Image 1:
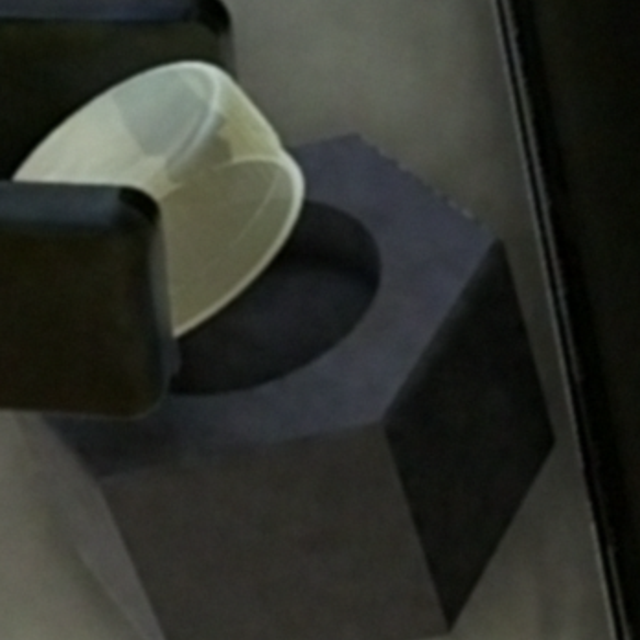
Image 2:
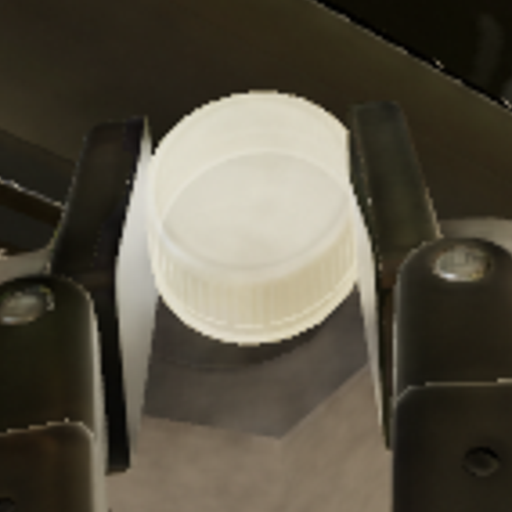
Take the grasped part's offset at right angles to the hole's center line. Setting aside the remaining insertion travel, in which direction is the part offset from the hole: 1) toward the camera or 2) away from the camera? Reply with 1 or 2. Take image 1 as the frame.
1
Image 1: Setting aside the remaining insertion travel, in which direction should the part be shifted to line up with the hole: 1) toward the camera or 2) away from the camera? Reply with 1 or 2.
2
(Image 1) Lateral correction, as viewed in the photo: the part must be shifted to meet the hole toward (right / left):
Right
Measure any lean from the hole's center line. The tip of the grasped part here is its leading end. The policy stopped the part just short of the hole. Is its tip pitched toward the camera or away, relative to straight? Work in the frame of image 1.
Its tip is pitched toward the camera.
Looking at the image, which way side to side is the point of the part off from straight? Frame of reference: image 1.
Right
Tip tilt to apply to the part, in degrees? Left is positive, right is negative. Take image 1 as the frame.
+16°
